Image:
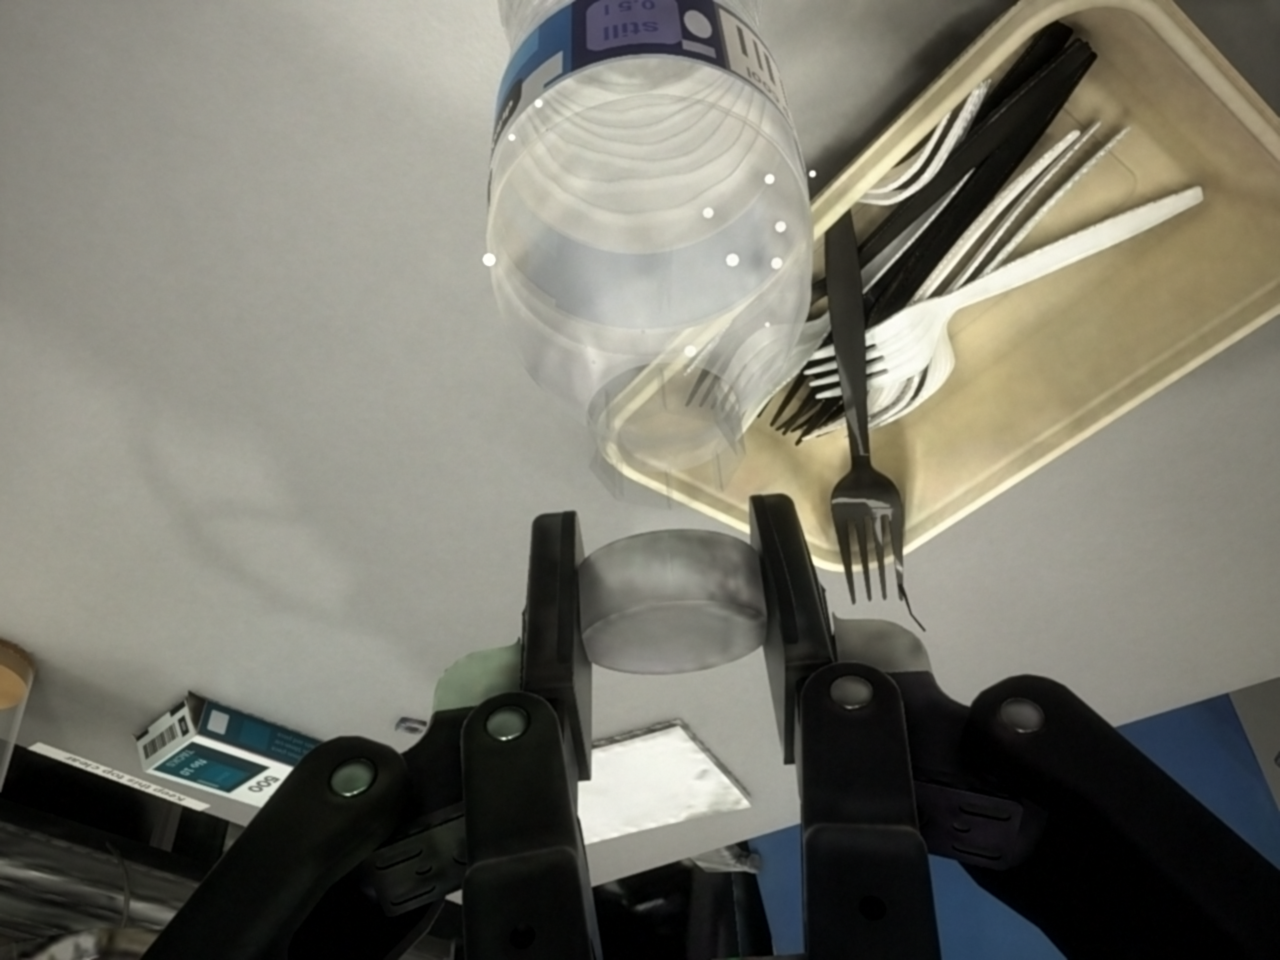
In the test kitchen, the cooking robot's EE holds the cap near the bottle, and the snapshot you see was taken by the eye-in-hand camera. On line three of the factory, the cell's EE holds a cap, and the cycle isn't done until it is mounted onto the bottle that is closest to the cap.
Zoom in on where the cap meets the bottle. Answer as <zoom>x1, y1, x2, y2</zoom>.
<zoom>480, 370, 830, 720</zoom>
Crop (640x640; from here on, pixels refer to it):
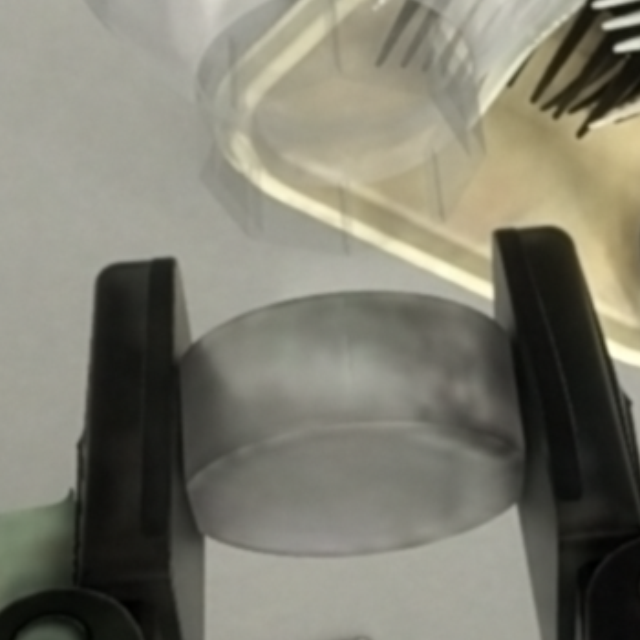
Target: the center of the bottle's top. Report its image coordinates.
[341, 166]
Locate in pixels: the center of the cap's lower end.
[343, 367]
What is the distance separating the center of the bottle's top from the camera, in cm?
15.8 cm
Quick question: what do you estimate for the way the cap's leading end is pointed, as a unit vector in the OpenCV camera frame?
[-0.07, -0.86, 0.51]
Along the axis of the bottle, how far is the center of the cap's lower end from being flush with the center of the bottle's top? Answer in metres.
0.0118 m
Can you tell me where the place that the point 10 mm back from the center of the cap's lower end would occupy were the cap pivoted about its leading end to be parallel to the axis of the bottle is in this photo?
[350, 466]
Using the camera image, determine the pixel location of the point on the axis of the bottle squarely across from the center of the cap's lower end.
[349, 275]
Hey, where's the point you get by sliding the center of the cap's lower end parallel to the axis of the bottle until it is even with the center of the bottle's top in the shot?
[336, 259]
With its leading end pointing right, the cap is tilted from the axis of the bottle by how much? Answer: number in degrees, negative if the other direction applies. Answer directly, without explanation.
-1
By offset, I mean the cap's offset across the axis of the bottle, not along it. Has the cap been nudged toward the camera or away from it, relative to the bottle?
Away from it
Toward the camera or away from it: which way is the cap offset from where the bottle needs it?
Away
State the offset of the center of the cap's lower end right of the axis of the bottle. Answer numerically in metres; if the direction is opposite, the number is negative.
-0.0011
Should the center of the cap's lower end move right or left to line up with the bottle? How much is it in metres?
Right, 0.0011 m
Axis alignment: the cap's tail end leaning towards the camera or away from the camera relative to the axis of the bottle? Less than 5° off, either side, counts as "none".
Away
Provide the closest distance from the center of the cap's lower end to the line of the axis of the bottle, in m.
0.0124 m
